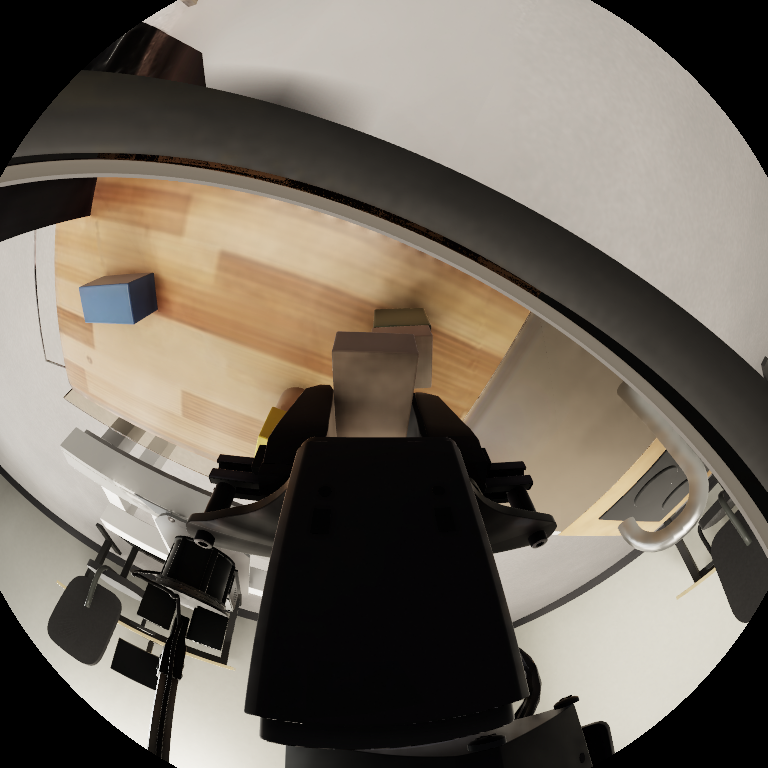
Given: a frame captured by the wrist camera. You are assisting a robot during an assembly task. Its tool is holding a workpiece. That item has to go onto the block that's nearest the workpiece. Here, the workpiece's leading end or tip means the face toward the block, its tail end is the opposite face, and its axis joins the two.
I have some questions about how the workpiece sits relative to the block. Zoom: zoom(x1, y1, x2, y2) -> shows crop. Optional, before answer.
zoom(250, 250, 470, 470)
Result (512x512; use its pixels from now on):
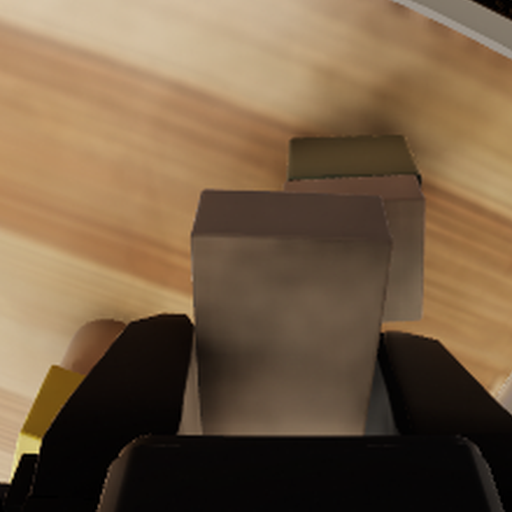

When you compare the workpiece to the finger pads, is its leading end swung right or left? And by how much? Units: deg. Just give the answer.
0 degrees

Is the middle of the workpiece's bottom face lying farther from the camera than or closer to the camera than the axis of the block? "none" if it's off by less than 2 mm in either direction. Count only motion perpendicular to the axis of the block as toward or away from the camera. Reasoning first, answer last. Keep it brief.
Leading end at (284, 339), block at (356, 266)
Gap along the axis ≈ 25.2 mm
Pushed straight on, it lands at (287, 271)
Its miss has a component of 1.6 px farther from the camera
Scale that way ≈ 4.19 px/mm
Offset = 1.6 / 4.19 = 0.4 mm
So: none

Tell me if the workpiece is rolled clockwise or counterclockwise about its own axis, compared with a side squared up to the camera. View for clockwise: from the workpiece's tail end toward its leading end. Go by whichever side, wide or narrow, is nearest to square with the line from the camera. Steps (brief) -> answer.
Across its leading end, its midline runs from (205, 336) to (363, 341)
Square to the camera, that would run from (205, 338) to (363, 339)
So it's rolled about 2° clockwise
So: Clockwise

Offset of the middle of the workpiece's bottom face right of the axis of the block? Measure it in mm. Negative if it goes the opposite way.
-14.5

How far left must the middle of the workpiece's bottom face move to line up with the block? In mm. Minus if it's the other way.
-14.5

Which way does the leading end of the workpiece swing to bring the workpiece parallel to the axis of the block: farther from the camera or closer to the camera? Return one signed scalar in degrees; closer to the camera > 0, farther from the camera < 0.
-5

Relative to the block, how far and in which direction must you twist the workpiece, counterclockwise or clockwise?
Twist it 6° counterclockwise.

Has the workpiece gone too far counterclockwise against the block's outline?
No

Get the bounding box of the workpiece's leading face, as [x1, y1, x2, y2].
[201, 187, 382, 452]

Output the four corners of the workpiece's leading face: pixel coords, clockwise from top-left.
(201, 187), (382, 194), (348, 452), (211, 448)

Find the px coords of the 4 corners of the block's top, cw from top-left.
(280, 204), (427, 197), (423, 322), (290, 329)

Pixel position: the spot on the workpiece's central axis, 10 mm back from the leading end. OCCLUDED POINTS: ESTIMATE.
(284, 376)

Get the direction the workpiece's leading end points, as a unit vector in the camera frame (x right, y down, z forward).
[-0.03, -0.59, 0.80]

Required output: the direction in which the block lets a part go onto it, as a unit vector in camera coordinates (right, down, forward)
[-0.01, -0.53, 0.85]

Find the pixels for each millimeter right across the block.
4.8

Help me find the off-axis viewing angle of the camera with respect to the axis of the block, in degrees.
29

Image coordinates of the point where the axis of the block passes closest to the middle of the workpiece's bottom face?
(365, 333)
